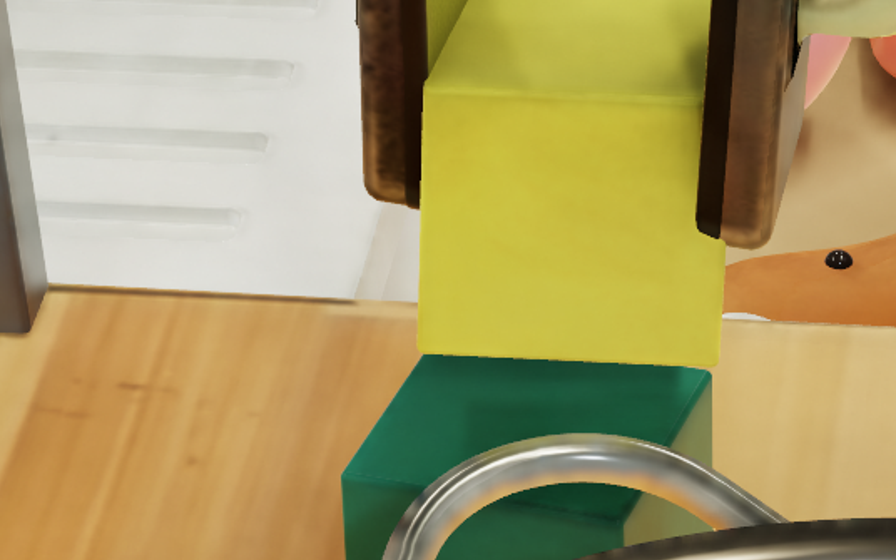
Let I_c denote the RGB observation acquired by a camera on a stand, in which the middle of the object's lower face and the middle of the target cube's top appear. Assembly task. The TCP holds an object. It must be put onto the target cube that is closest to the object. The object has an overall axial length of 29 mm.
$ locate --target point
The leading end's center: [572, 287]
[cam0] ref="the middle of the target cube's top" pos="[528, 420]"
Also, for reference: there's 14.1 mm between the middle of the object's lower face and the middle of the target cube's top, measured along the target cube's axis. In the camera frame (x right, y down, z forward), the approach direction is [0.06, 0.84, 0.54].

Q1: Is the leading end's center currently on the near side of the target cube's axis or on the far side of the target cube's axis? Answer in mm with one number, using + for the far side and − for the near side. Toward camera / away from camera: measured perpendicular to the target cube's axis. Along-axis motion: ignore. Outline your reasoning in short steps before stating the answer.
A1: Leading end at [572, 287], target cube at [528, 420]
Gap along the axis ≈ 14.1 mm
Pushed straight on, it lands at [575, 408]
Its miss has a component of 10.6 px to the far side
Scale that way ≈ 5.44 px/mm
Offset = 10.6 / 5.44 = 1.9 mm
Answer: 1.9

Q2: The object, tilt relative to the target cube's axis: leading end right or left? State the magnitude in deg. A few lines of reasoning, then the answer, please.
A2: Leading end at [572, 287]
20 mm back along its center line: [579, 108]
If it were straight, that would be at [567, 109]
The difference has a component of 12.2 px right
At about 10.44 px/mm, that's 12.2 / 10.44 = 1.2 mm
Its back end leans asin(1.2 / 20) = 3° that way, so its leading end points left
Answer: left, 3°

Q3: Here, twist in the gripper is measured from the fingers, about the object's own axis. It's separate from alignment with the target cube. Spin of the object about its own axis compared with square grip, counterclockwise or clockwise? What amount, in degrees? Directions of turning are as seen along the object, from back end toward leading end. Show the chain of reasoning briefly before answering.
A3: Across its leading end, its midline runs from [424, 280] to [720, 294]
Square in the fingers, that would run from [428, 267] to [717, 307]
So it's rolled about 10° counterclockwise
Answer: counterclockwise, 10°

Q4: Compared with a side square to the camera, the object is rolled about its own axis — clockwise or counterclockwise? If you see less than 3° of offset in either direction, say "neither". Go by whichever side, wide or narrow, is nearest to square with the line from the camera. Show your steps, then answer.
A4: Across its leading end, its midline runs from [424, 280] to [720, 294]
Square to the camera, that would run from [424, 281] to [720, 293]
So it's rolled about 1° clockwise
Answer: neither

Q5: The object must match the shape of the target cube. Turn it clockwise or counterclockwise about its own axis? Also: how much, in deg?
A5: clockwise, 17°

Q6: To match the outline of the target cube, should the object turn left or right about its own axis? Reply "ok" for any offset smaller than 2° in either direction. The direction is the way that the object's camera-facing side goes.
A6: left

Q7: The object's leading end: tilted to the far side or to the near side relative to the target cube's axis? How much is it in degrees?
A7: near side, 1°
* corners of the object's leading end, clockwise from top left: [433, 208], [721, 221], [718, 370], [416, 356]
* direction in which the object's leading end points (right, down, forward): [0.00, 0.85, 0.53]
